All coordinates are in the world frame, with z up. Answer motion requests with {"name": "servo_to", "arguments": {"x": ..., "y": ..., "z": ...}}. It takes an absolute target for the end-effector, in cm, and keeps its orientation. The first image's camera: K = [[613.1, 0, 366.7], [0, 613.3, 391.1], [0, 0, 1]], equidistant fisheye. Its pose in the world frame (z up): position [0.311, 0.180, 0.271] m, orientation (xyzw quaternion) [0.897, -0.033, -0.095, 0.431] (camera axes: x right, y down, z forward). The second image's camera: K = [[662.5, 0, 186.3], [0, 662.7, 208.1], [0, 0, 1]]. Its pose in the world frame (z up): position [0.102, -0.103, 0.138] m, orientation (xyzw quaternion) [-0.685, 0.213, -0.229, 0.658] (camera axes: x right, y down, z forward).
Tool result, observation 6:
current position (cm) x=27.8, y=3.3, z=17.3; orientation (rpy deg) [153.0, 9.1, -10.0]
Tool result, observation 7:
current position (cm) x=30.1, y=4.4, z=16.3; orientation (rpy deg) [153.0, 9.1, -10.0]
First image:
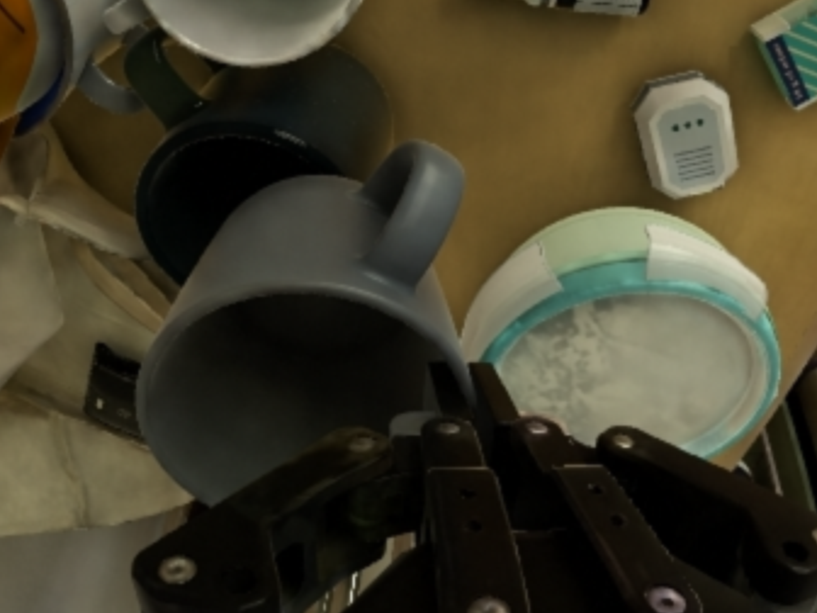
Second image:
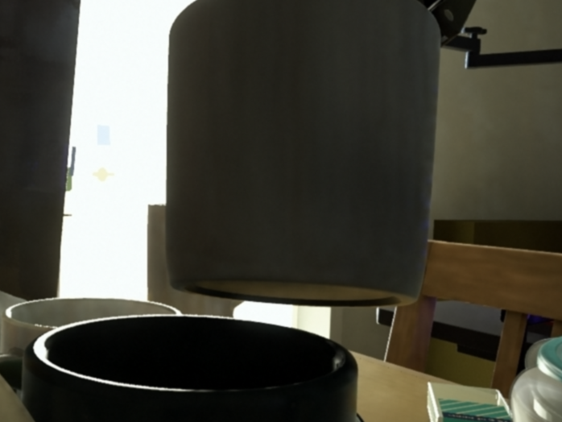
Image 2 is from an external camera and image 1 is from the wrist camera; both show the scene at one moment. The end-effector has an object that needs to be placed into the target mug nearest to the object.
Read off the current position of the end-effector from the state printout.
x=30.1, y=4.4, z=16.3

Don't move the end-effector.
{"name": "servo_to", "arguments": {"x": 30.1, "y": 4.4, "z": 16.3}}
